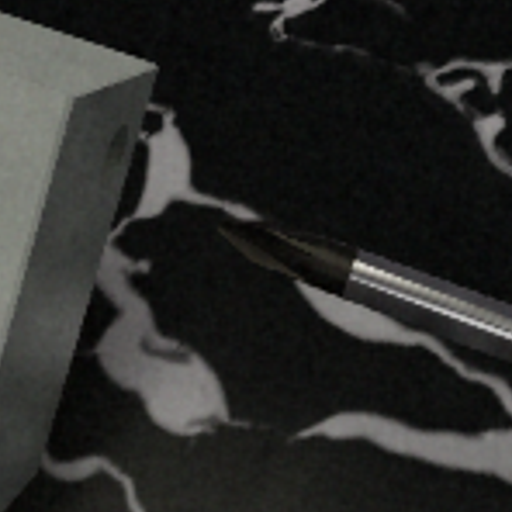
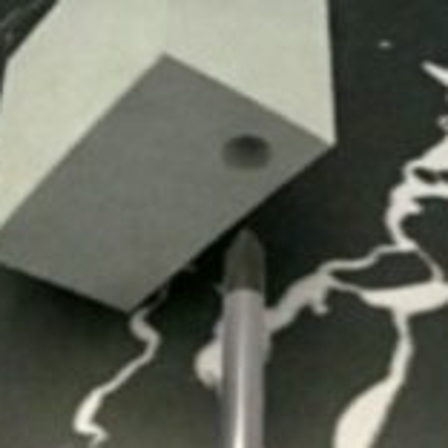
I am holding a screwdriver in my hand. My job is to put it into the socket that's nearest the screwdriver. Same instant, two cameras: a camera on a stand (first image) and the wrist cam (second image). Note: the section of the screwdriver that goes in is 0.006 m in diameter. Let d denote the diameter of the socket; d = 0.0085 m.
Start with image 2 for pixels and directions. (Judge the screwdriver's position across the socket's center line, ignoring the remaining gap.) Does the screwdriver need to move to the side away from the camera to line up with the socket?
No
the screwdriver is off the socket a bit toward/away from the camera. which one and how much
away, 5.3 mm
